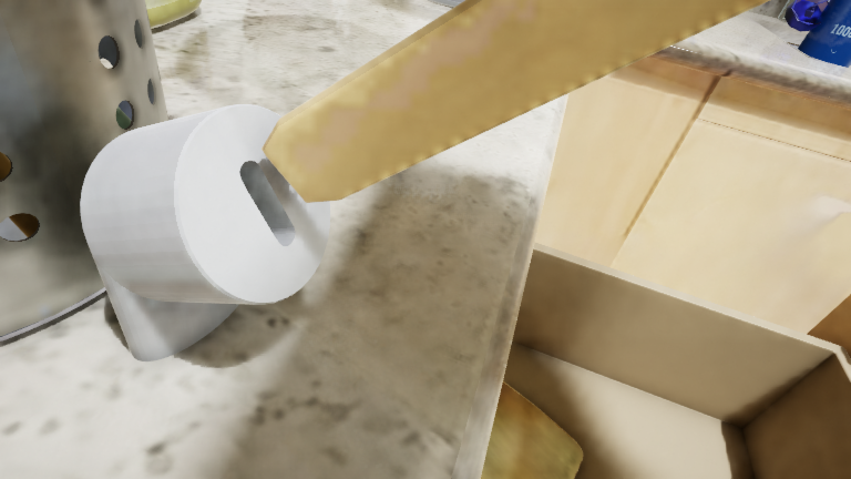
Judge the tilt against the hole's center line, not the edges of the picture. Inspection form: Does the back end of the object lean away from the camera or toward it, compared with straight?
The back end leans 7° toward the camera.
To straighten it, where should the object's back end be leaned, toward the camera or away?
It should be leaned away from the camera.
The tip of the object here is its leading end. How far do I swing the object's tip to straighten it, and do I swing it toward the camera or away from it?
7°, toward the camera
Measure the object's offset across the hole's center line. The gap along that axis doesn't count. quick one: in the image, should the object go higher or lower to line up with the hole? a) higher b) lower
b
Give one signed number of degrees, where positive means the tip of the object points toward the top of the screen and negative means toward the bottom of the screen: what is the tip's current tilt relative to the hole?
-14
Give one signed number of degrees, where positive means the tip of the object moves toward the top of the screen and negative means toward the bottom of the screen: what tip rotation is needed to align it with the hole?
14
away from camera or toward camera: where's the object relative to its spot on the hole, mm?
away from camera, 1.5 mm
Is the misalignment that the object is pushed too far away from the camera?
Yes
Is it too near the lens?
No
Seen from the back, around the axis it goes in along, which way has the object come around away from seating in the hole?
Counterclockwise
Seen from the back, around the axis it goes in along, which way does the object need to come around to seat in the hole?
Clockwise
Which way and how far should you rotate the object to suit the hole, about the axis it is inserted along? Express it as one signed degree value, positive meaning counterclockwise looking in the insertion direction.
-3°
